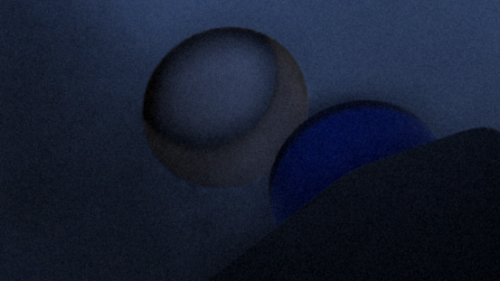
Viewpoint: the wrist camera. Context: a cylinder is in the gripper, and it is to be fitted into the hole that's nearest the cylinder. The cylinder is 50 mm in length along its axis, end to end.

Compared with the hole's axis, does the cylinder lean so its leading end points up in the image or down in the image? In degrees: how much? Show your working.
Leading end at (357, 182)
10 mm back along its center line: (384, 238)
If it were straight, that would be at (399, 228)
The difference has a component of 8.4 px down in the image
At about 11.76 px/mm, that's 8.4 / 11.76 = 0.7 mm
Its tail end leans asin(0.7 / 10) = 4° that way, so its leading end points up in the image
Answer: up, 4 degrees
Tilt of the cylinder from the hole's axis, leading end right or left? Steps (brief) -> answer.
Leading end at (357, 182)
10 mm back along its center line: (384, 238)
If it were straight, that would be at (399, 228)
The difference has a component of 14.9 px left
At about 11.96 px/mm, that's 14.9 / 11.96 = 1.2 mm
Its tail end leans asin(1.2 / 10) = 7° that way, so its leading end points right
Answer: right
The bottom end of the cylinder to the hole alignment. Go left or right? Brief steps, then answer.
Leading end at (357, 182), hole at (227, 109)
Gap along the axis ≈ 14.2 mm
Pushed straight in, it lands at (312, 134)
Its miss has a component of 84.4 px right
Scale that way ≈ 9.49 px/mm
Offset = 84.4 / 9.49 = 8.9 mm
Answer: left
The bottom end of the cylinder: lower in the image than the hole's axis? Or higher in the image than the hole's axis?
lower
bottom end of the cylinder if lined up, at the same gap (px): (259, 155)
